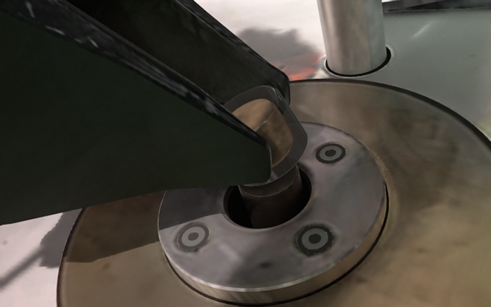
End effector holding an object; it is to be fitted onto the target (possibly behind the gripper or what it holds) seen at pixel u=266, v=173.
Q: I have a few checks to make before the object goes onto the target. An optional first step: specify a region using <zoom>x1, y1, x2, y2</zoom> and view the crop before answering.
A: <zoom>200, 90, 340, 230</zoom>
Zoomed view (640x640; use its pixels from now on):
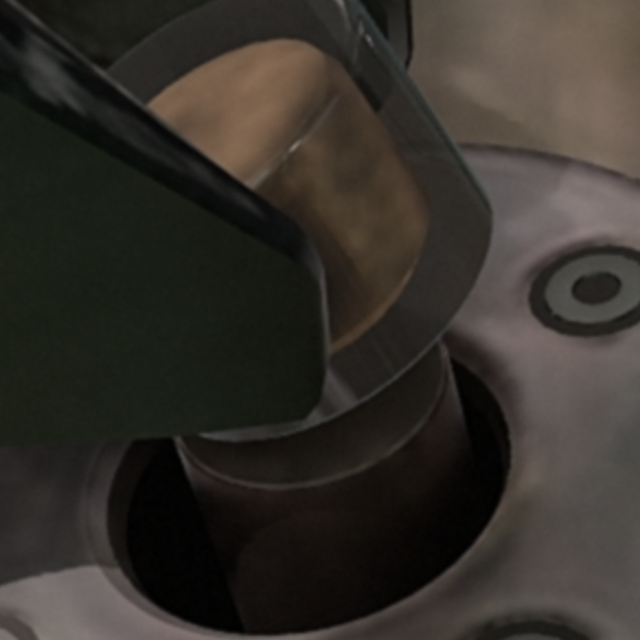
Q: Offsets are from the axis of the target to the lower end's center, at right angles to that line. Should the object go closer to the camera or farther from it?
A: Closer
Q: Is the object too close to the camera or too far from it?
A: Too far
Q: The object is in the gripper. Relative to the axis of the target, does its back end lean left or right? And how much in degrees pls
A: Left, 17°
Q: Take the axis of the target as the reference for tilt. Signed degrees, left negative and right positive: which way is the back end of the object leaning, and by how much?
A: -17°
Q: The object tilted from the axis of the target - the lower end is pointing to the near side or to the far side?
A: Near side
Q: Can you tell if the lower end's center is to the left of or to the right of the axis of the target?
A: Right
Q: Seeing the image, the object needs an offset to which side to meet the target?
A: The left
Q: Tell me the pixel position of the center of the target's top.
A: [306, 382]
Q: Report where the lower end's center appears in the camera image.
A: [325, 299]
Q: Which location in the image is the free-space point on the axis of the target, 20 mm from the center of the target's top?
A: [229, 136]
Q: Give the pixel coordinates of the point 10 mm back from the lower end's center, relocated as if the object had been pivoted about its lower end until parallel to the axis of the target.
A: [289, 177]
